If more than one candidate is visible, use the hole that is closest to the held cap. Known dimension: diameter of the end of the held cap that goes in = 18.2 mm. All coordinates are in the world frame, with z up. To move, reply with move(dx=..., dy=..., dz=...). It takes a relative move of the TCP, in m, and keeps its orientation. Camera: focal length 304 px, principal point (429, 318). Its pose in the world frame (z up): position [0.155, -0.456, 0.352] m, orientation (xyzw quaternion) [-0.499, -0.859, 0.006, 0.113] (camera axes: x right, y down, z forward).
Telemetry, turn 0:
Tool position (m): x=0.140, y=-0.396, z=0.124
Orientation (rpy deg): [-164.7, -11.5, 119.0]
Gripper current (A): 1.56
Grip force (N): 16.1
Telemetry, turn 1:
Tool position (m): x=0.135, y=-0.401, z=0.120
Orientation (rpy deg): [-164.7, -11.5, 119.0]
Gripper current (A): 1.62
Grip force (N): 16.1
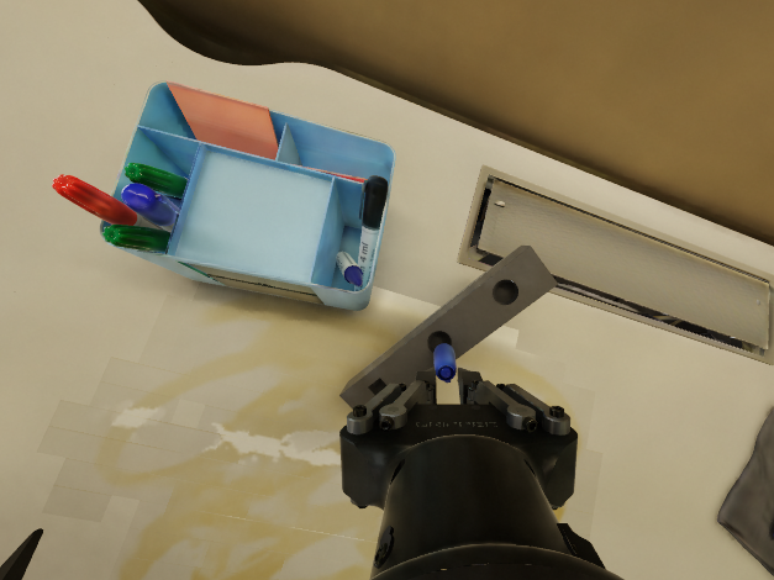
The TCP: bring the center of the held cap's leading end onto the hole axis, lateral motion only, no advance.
move(dx=-0.005, dy=-0.008, dz=0.002)
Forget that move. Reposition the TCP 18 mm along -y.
move(dx=0.000, dy=-0.018, dz=0.000)
